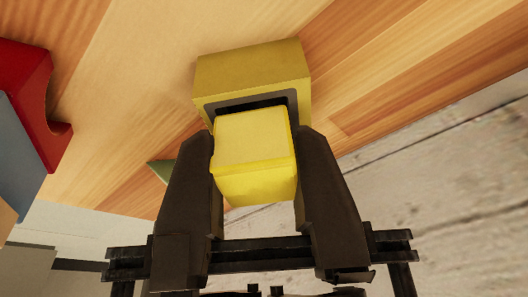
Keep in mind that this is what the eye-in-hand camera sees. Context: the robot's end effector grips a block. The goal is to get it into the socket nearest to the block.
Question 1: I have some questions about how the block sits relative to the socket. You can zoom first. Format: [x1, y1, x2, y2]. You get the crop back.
[140, 50, 310, 220]
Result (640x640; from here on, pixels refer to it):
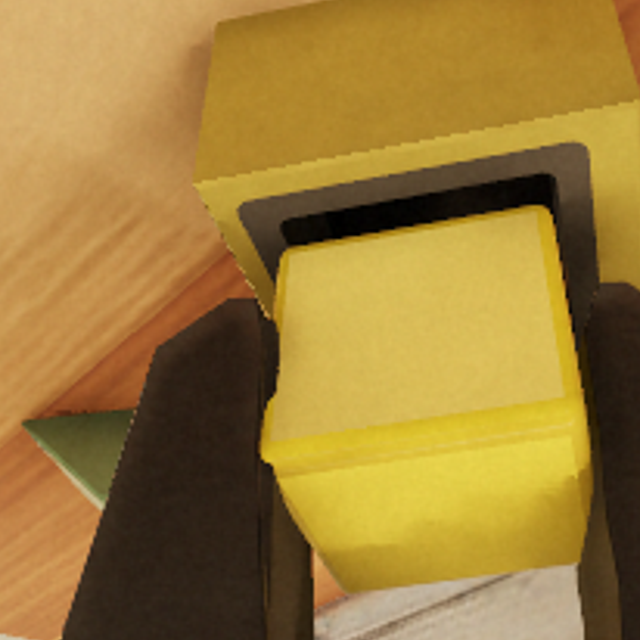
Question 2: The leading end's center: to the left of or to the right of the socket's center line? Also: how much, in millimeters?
0.5 mm left
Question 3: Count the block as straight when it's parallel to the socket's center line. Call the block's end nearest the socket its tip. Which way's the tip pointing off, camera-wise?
Away from the camera.
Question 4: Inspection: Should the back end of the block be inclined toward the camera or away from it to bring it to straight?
The back end should be inclined 3° away from the camera.
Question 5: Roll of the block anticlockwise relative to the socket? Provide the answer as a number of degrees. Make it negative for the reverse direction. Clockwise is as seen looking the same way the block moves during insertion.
0
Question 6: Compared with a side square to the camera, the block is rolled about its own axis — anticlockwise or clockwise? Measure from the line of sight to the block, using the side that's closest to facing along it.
Anticlockwise
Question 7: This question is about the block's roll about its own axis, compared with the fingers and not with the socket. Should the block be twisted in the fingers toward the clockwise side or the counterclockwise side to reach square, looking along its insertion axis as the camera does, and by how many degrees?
the clockwise side, 9 degrees
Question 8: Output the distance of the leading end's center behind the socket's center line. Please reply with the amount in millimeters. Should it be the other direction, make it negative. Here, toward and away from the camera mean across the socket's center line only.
+0.3
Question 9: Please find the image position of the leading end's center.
(437, 306)
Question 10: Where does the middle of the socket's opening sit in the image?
(440, 284)
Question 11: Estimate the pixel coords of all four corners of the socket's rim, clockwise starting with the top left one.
(275, 220), (555, 170), (575, 337), (350, 374)
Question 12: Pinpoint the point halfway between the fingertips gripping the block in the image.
(433, 340)
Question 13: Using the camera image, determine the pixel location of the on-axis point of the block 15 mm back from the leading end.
(442, 407)
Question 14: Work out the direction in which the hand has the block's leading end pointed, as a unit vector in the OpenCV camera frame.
[-0.06, -0.77, 0.63]
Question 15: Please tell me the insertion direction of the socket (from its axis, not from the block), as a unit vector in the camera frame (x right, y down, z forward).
[-0.07, -0.81, 0.58]
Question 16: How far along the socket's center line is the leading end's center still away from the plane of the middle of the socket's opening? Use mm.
3.1 mm
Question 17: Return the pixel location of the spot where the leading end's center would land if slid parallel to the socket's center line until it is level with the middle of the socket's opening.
(436, 286)
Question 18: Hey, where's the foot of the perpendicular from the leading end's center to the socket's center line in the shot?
(441, 304)
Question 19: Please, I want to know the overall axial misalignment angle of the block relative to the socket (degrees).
4
